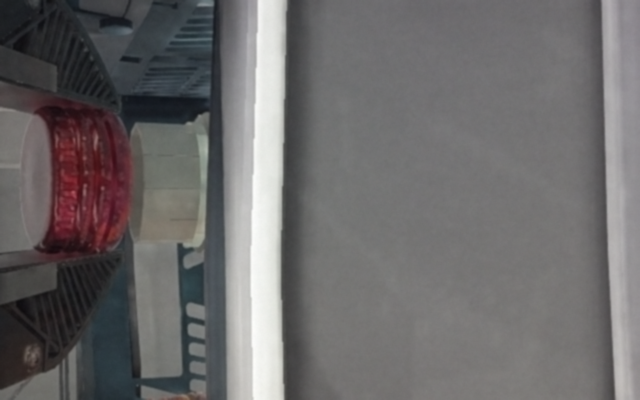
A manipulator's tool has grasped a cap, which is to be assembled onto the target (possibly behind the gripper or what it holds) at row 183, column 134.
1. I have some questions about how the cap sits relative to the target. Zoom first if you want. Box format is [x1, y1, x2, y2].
[0, 70, 230, 300]
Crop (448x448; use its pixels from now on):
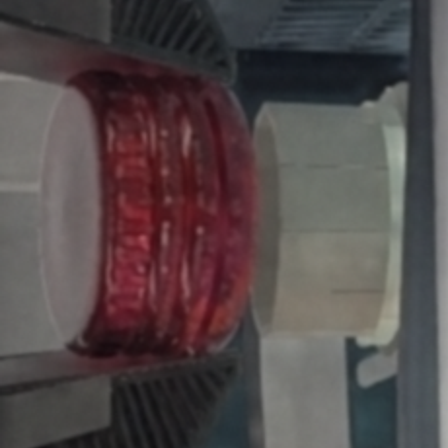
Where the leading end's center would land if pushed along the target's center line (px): (262, 217)
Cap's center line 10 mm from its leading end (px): (139, 215)
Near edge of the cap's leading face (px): (265, 218)
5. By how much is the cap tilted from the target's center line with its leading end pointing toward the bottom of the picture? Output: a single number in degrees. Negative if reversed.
0
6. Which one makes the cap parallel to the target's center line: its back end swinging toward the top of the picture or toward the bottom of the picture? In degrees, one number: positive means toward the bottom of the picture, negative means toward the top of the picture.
0
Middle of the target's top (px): (262, 221)
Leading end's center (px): (213, 217)
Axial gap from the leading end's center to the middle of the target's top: 6.6 mm
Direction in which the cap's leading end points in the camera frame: [0.80, 0.00, 0.60]
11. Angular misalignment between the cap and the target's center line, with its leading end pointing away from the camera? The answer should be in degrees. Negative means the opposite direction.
+13
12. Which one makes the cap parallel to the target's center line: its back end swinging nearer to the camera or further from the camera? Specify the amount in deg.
Further, 13°
